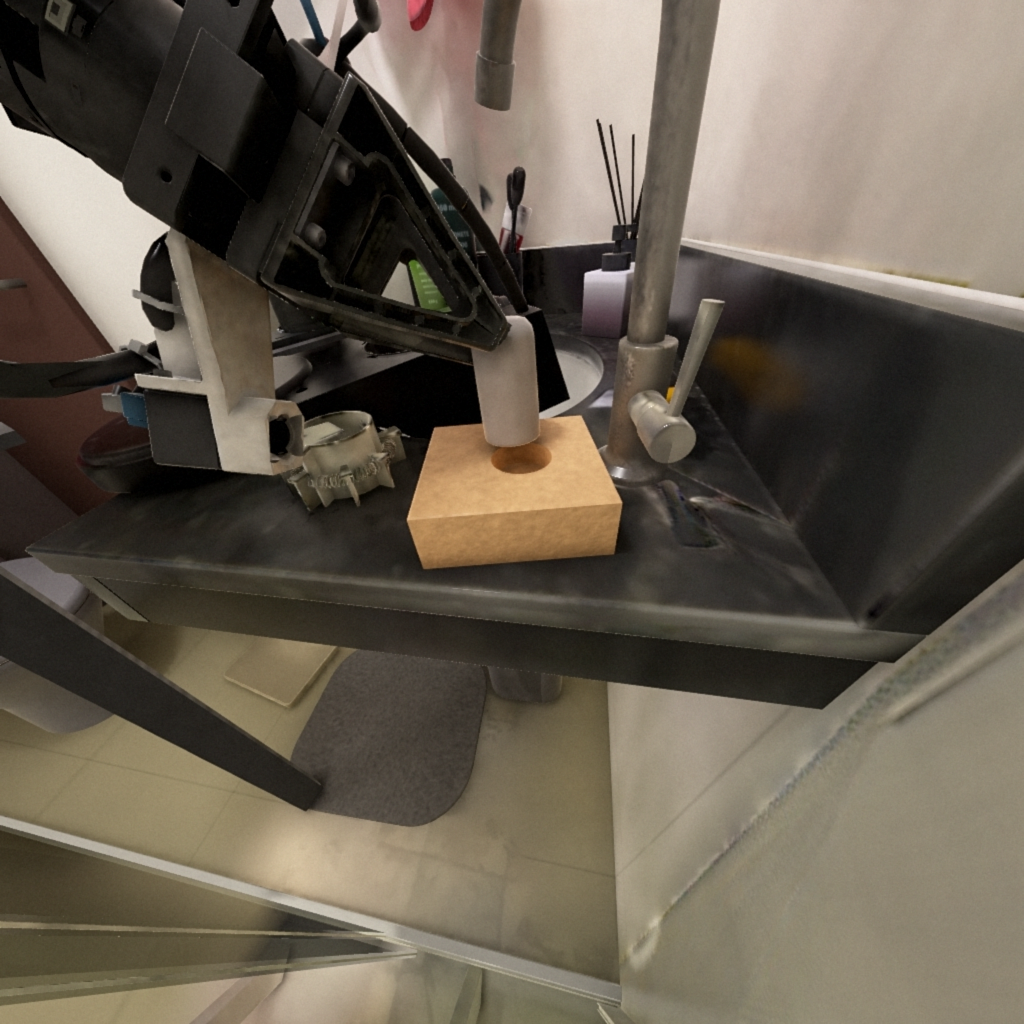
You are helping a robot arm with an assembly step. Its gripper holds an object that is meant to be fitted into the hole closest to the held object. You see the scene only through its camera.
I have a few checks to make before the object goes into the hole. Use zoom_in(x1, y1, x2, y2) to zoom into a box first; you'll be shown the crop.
zoom_in(390, 310, 610, 530)
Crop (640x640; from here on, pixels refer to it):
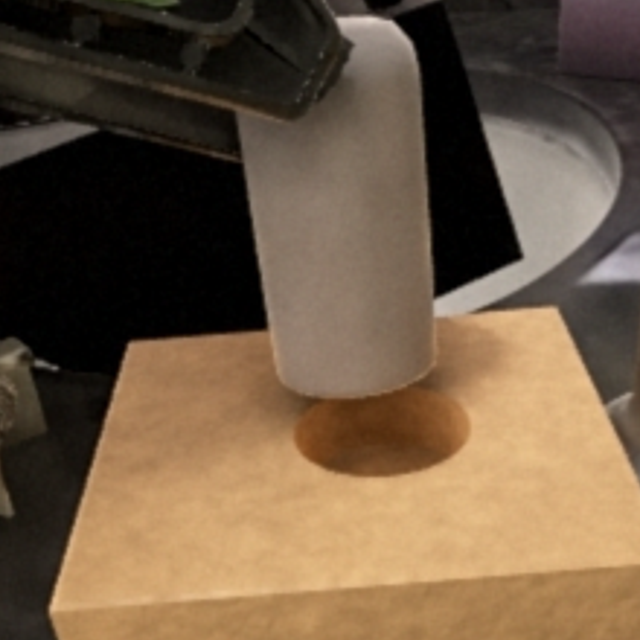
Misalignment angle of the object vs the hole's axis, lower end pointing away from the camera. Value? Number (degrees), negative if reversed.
-6
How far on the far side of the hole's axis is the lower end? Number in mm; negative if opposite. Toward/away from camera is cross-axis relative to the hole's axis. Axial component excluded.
17
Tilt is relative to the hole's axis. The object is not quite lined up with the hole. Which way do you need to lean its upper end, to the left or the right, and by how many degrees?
To the right, 2°
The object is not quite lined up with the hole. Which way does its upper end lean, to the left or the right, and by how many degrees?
To the left, 2°
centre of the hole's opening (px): (382, 428)
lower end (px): (357, 369)
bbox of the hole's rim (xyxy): [293, 385, 471, 477]
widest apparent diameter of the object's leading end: 159 px
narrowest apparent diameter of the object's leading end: 59 px
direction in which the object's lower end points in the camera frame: [0.11, 0.83, 0.55]
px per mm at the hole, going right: 5.9
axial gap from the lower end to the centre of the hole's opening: 3 mm
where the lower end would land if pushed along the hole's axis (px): (358, 382)
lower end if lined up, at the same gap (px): (381, 414)
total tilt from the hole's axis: 6°
